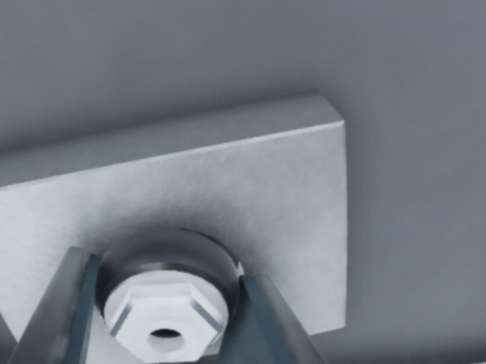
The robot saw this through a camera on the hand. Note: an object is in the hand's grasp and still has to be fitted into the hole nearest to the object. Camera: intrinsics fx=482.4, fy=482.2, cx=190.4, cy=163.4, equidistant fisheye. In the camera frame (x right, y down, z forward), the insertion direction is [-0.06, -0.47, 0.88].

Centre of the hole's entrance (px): (169, 289)
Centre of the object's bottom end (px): (166, 285)
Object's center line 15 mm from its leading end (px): (165, 340)
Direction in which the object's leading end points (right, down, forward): [-0.02, -0.49, 0.87]
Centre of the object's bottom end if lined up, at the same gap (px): (169, 301)
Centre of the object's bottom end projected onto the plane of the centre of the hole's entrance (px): (166, 272)
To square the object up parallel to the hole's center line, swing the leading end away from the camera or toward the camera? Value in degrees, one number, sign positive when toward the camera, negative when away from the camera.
-1
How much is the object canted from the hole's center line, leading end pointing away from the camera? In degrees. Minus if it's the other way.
-1
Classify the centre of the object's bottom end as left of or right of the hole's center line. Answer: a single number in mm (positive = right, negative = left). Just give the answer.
-0.5
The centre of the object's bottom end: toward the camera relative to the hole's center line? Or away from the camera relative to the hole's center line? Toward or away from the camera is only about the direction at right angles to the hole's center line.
Toward
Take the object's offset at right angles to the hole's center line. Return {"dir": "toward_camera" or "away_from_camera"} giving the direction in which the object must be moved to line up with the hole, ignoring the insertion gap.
{"dir": "away_from_camera"}
